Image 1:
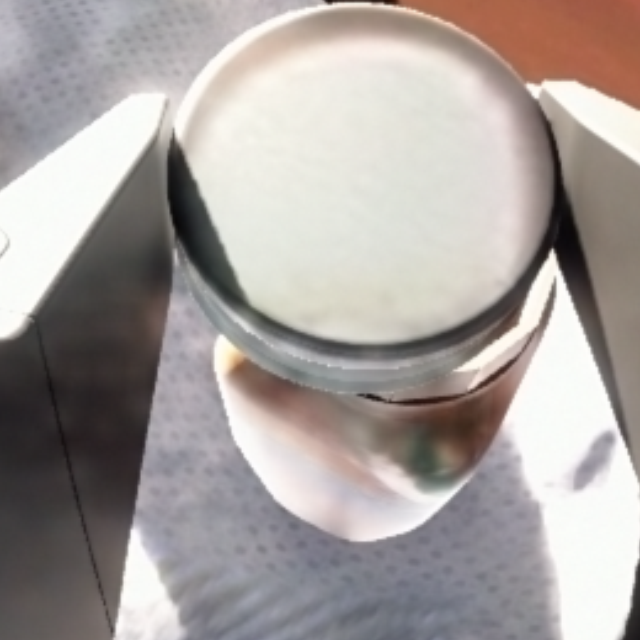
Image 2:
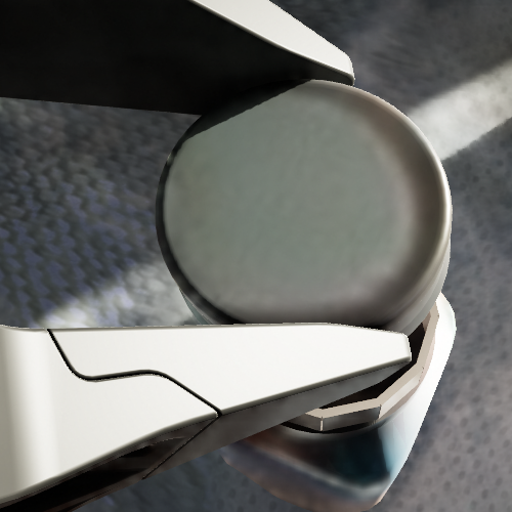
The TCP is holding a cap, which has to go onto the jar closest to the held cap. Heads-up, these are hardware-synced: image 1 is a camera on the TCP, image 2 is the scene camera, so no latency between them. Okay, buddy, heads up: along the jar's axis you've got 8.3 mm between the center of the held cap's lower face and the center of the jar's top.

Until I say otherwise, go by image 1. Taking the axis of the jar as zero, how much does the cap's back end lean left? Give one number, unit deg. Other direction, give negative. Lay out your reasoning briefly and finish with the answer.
Lower end at [358, 214]
10 mm back along its center line: [366, 174]
If it were straight, that would be at [366, 167]
The difference has a component of 1.5 px right
At about 9.52 px/mm, that's 1.5 / 9.52 = 0.2 mm
Its back end leans asin(0.2 / 10) = 1° that way, so its lower end points left
Answer: -1
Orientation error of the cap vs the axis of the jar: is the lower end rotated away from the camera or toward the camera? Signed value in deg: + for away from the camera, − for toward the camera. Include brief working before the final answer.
If it were straight, the cap would be seen about 30° from end-on
It's seen about 25° from end-on
Its back end leans 30 - 25 = 5° toward the camera, so its lower end points away from the camera
Answer: 5
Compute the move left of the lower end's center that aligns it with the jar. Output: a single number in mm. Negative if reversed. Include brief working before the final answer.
Lower end at [358, 214], jar at [417, 238]
Gap along the axis ≈ 8.3 mm
Pushed straight on, it lands at [352, 247]
Its miss has a component of 60.5 px left
Scale that way ≈ 8.21 px/mm
Offset = 60.5 / 8.21 = 7.4 mm
Answer: -7.4
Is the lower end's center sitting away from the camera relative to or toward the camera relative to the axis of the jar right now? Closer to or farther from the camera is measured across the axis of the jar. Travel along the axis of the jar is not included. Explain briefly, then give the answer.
Image 1: lower end at [358, 214], jar at [417, 238]
Image 2: lower end at [313, 242], jar at [327, 309]
Let g be the gap along the axis, d the offset away from image 1's camera, and s the offset to the right in image 1
s ≈ -7.4 mm
In image 1 it looks 0.8 mm out along the axis: 0.49 g + 0.87 d + 0.05 s = 0.8
In image 2 it looks -2.5 mm across the axis (right is positive): 0.99 d - 0.1 s = -2.5
Solving: g = 8.2 mm, d = -3.3 mm
Answer: Toward
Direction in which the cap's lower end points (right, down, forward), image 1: [-0.01, 0.47, 0.88]
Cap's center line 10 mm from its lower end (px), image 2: [307, 213]
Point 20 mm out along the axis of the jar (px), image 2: [329, 258]
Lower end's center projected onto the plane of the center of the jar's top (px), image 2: [313, 264]
